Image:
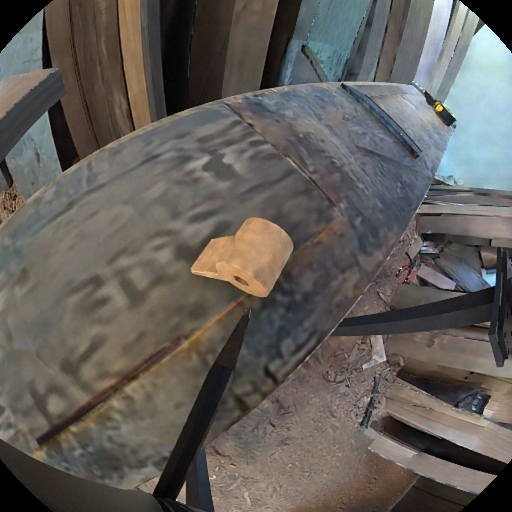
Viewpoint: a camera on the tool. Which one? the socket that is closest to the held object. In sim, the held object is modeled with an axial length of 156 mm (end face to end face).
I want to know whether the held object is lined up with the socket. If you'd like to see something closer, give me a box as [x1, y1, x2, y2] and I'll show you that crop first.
[190, 250, 340, 400]
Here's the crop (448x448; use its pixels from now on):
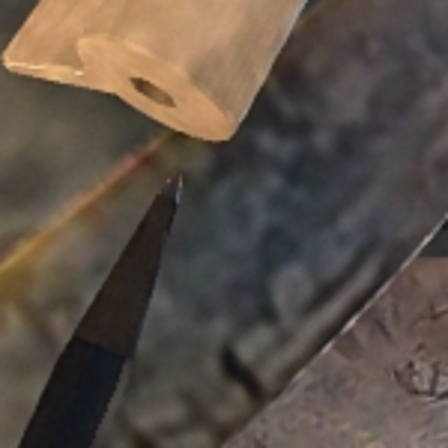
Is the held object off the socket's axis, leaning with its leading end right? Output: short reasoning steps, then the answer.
Leading end at (178, 173)
20 mm back along its center line: (103, 346)
If it were straight, that would be at (82, 335)
The difference has a component of 22.7 px right
At about 9.93 px/mm, that's 22.7 / 9.93 = 2.3 mm
Its back end leans asin(2.3 / 20) = 7° that way, so its leading end points left
Final answer: No
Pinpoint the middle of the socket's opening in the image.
(152, 92)
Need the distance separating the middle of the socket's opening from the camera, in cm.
7.4 cm
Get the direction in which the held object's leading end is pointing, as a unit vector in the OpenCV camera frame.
[0.36, -0.80, 0.48]
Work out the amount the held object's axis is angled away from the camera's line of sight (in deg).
74
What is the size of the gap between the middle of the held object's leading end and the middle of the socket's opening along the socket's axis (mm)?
6.5
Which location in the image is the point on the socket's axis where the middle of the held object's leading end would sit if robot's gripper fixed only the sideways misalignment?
(122, 141)
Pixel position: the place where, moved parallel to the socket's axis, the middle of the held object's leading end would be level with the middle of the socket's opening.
(207, 123)
